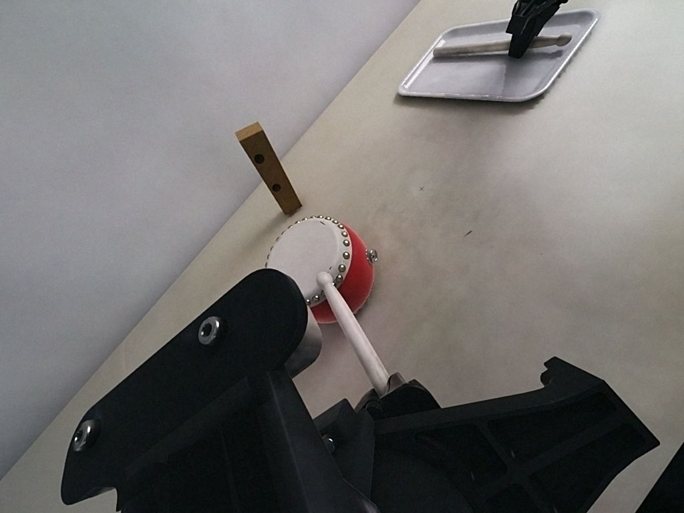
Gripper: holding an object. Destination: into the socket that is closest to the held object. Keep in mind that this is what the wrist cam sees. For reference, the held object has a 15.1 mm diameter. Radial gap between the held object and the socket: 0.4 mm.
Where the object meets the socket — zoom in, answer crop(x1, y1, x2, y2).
crop(180, 100, 420, 340)
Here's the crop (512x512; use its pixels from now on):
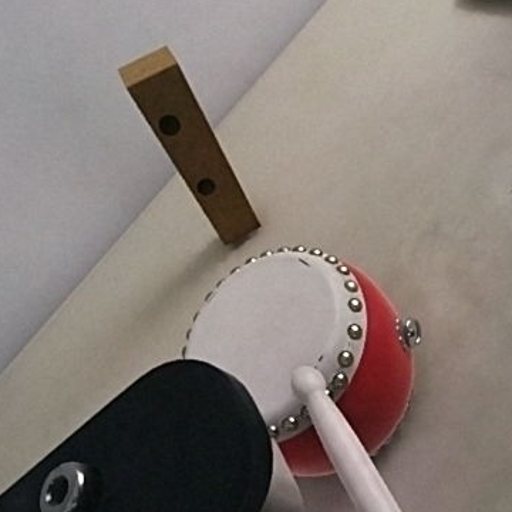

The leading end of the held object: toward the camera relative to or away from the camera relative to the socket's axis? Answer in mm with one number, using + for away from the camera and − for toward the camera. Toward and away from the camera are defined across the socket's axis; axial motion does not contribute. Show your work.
Leading end at [299, 369], socket at [169, 125]
Gap along the axis ≈ 256.1 mm
Pushed straight in, it lands at [169, 125]
Its miss has a component of 0.1 px toward the camera
Scale that way ≈ 1.35 px/mm
Offset = 0.1 / 1.35 = 0.1 mm
Final answer: -0.1

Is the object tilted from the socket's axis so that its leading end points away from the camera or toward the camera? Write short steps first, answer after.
Leading end at [299, 369]
50 mm back along its center line: [352, 463]
If it were straight, that would be at [348, 462]
The difference has a component of 4.1 px away from the camera
At about 0.94 px/mm, that's 4.1 / 0.94 = 4.4 mm
Its back end leans asin(4.4 / 50) = 5° that way, so its leading end points toward the camera
Final answer: toward

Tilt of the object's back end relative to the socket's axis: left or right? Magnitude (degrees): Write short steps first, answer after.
Leading end at [299, 369]
50 mm back along its center line: [352, 463]
If it were straight, that would be at [348, 462]
The difference has a component of 2.6 px right
At about 2.52 px/mm, that's 2.6 / 2.52 = 1.0 mm
Its back end leans asin(1.0 / 50) = 1° that way, so its leading end points left
Final answer: 1° right

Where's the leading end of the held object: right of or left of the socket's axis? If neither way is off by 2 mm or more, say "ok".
ok

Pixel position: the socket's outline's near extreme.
[164, 115]

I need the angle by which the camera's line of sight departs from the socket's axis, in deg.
25

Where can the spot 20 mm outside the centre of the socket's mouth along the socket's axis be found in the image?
[176, 137]
